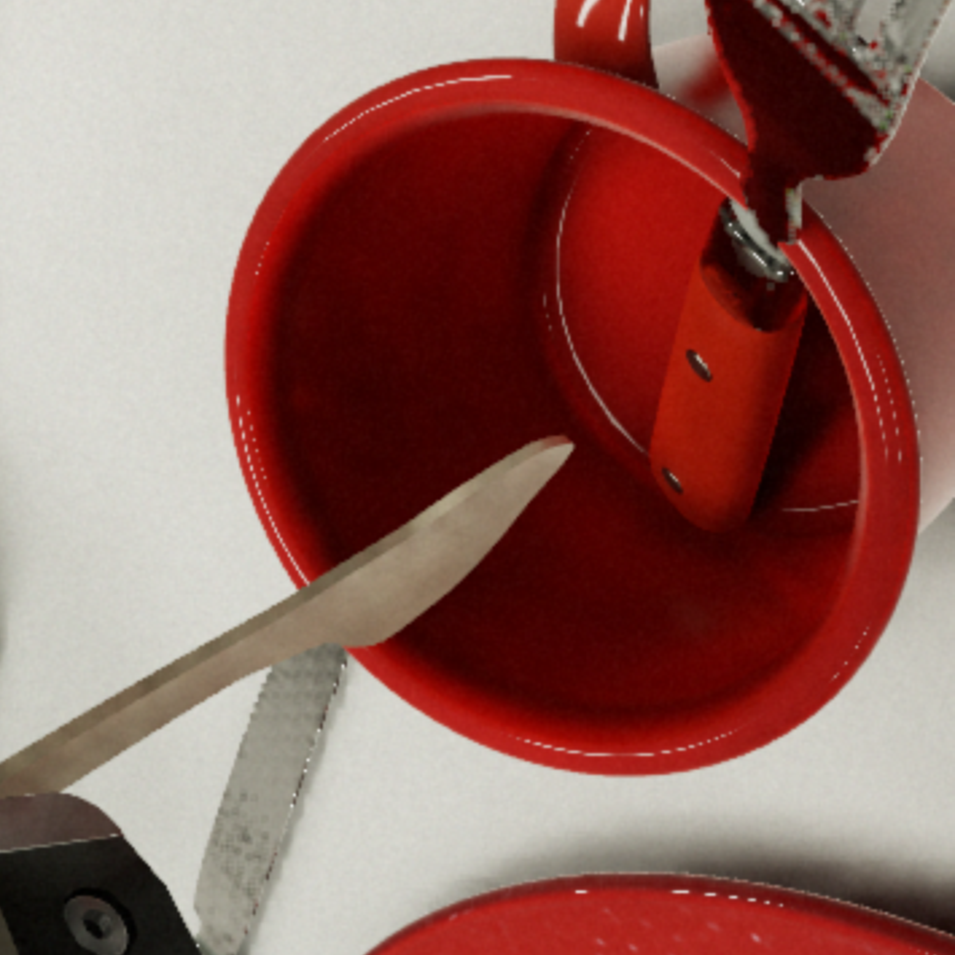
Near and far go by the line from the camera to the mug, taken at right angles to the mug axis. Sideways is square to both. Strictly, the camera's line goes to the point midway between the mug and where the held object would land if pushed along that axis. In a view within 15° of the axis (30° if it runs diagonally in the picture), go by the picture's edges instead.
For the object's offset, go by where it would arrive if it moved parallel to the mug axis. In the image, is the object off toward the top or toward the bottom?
Bottom
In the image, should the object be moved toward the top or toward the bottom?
Top
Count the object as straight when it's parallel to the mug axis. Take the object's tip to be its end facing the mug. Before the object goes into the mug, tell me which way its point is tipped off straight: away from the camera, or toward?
Away
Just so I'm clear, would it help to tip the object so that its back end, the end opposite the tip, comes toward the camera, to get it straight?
No
